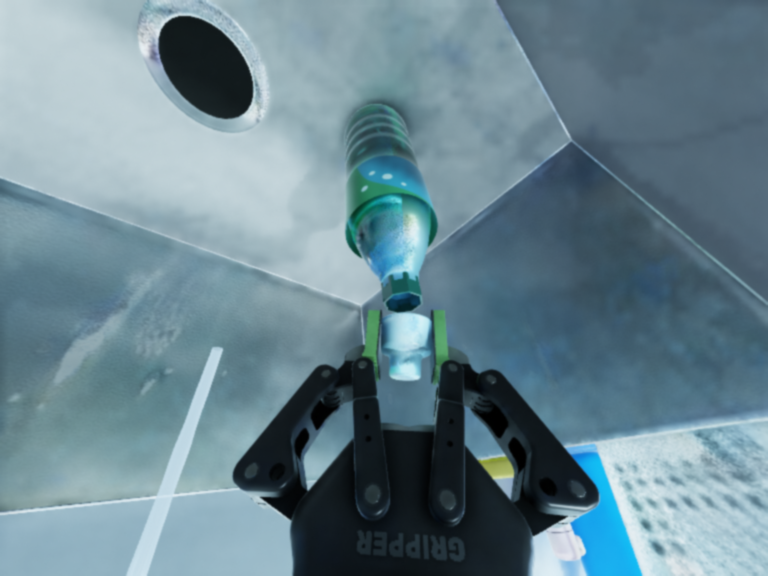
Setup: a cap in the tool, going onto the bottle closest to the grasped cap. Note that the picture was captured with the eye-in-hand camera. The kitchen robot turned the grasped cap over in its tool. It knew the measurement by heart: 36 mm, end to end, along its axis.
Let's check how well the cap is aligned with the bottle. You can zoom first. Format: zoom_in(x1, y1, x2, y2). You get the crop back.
zoom_in(340, 270, 480, 410)
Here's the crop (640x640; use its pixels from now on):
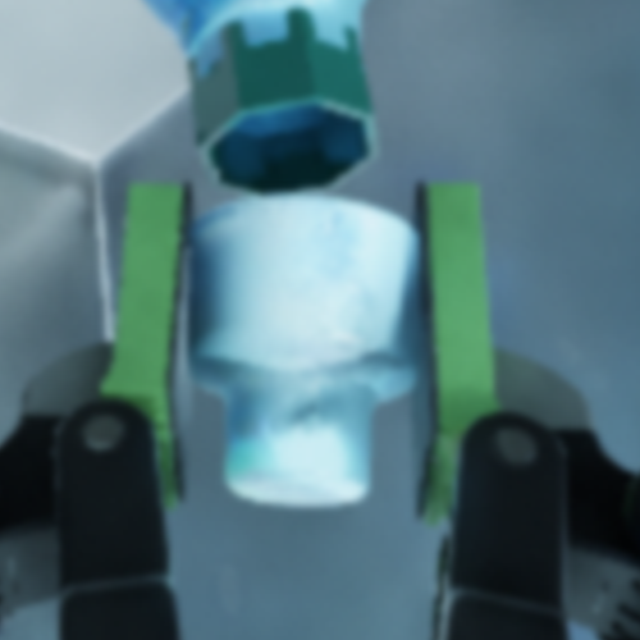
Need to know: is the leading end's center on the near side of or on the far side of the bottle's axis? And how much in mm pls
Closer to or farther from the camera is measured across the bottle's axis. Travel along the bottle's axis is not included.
2 mm to the near side
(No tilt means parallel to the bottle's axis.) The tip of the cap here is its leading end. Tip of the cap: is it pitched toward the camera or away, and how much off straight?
Toward, 5°
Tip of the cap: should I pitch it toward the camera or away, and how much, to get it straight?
Away, 5°
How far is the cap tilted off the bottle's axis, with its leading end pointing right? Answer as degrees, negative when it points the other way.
10
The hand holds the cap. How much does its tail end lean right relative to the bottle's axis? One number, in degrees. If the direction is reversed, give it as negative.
-10
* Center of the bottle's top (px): (289, 152)
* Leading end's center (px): (302, 239)
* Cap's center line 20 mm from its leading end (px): (299, 374)
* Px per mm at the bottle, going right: 6.4
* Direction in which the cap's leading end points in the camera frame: [0.06, -0.87, 0.50]
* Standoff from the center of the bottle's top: 16 mm
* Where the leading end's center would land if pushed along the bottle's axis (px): (287, 147)
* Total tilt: 11 degrees
